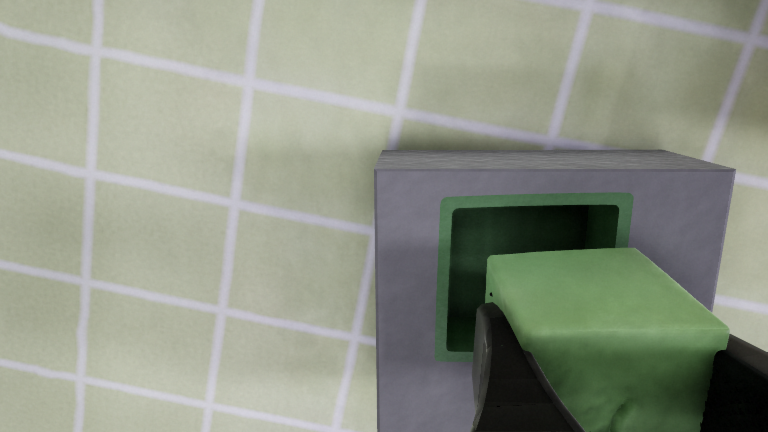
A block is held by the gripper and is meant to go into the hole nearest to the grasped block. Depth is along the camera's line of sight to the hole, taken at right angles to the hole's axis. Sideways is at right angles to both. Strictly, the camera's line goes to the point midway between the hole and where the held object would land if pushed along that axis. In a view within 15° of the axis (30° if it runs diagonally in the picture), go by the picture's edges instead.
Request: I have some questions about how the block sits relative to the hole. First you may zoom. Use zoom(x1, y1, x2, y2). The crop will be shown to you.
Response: zoom(350, 42, 740, 432)
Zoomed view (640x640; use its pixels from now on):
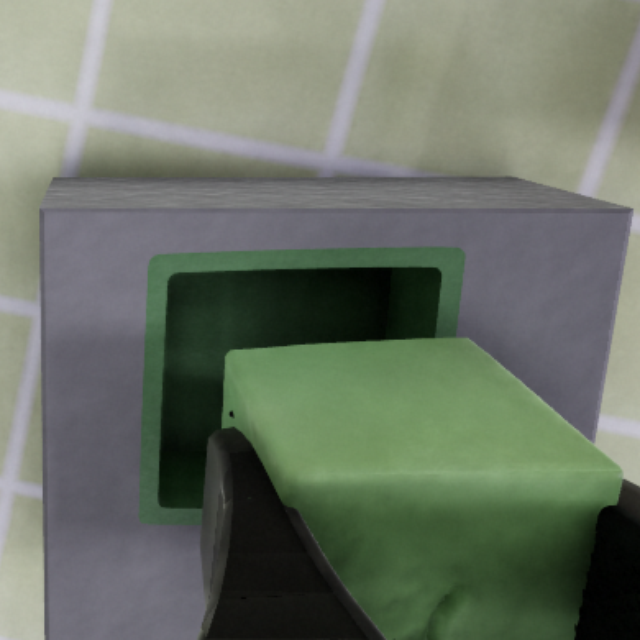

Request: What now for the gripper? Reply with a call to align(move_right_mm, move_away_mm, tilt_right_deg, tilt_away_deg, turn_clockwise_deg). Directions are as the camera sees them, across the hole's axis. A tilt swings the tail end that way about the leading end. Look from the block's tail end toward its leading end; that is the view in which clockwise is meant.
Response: align(-1.3, -8.5, -2, -4, 1)

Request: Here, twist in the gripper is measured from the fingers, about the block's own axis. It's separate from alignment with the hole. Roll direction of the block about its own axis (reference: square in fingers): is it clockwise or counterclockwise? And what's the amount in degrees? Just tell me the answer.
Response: 0°

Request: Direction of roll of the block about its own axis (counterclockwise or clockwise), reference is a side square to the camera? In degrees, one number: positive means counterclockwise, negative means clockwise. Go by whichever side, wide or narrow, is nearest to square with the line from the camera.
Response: -34
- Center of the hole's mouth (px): [293, 393]
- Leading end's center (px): [338, 450]
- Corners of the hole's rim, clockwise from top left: [164, 265], [442, 267], [415, 513], [158, 507]
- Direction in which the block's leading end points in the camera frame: [0.00, -0.29, 0.96]
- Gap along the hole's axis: 6.3 mm
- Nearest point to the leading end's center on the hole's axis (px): [303, 409]
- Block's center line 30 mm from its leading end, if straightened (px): [410, 568]
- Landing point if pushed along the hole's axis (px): [327, 432]
